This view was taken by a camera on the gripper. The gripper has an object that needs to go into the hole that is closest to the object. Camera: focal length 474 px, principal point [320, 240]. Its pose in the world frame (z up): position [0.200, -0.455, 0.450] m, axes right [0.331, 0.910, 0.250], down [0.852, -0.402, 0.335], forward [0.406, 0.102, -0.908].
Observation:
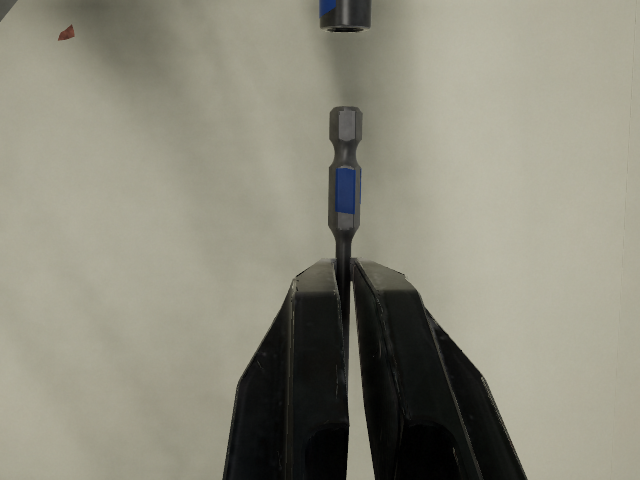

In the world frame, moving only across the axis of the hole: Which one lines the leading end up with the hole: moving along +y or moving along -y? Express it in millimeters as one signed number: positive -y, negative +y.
1.1
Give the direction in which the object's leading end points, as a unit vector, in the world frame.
[-0.90, 0.39, -0.18]
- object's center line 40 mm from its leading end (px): [342, 289]
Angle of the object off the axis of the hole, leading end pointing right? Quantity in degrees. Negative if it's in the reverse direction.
0
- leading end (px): [346, 107]
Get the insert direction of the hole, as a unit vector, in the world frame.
[-0.94, 0.35, -0.04]
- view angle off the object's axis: 84°
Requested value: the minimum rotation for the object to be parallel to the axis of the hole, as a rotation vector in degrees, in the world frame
[3, 8, 3]
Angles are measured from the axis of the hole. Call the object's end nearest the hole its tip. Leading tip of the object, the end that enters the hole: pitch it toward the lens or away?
Toward the lens
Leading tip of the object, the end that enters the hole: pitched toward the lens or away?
Away
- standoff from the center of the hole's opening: 14.9 mm
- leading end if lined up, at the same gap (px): [344, 107]
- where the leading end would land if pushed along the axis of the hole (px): [347, 31]
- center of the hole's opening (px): [345, 30]
